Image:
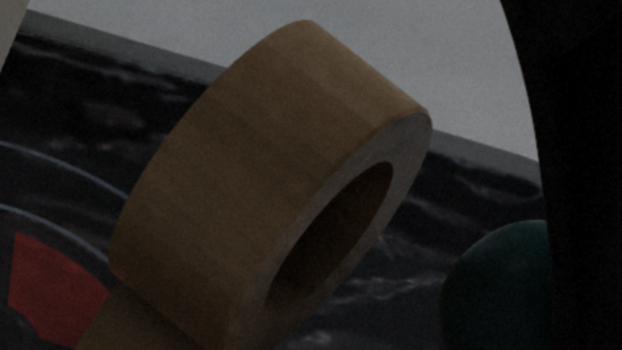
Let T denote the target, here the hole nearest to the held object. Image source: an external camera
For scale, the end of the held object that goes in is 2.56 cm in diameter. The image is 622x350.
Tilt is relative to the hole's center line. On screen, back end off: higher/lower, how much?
Lower, 13°
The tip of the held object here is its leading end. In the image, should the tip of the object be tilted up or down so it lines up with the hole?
down
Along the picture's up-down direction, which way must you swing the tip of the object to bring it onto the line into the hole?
Downward
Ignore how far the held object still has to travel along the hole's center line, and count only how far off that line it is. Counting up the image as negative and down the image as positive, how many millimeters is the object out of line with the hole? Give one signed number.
-12.2 mm
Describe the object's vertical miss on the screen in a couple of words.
Too far up
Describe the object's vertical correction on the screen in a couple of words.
Move it down
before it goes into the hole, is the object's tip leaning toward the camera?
yes
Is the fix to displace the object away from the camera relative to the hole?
No
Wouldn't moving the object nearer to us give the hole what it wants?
Yes
